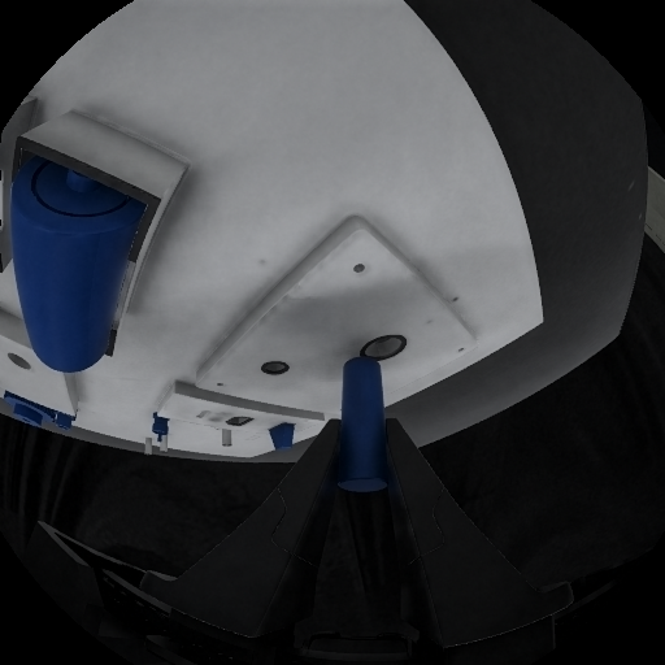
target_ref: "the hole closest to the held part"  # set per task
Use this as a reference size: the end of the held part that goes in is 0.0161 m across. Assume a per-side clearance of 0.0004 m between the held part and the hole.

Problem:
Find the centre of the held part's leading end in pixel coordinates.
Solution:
(361, 368)
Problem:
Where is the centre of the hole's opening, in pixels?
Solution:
(383, 348)
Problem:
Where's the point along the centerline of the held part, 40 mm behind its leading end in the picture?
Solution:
(363, 458)
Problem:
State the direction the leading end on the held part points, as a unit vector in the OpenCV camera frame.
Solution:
[0.06, -0.66, 0.75]
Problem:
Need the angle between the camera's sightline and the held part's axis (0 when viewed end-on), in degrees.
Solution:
49°
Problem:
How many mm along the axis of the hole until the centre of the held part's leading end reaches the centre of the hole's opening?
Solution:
8 mm
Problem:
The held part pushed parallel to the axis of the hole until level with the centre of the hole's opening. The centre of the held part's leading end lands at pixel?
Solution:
(357, 351)
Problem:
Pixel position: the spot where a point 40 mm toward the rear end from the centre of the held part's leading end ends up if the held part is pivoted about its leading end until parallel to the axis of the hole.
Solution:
(383, 462)
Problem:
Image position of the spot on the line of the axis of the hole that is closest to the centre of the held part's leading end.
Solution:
(388, 365)
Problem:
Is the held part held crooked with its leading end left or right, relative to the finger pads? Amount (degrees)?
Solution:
Left, 1°
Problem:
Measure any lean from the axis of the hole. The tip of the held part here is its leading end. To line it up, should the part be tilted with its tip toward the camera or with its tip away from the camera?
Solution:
Tilt it 17° with its tip toward the camera.
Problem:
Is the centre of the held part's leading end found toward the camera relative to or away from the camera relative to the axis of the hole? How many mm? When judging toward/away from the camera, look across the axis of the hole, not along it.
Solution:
Toward, 4 mm
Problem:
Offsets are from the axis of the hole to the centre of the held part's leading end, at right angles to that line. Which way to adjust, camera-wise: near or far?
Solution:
Far.
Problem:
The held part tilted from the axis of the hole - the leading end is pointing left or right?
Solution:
Right
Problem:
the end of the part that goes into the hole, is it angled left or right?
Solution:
right
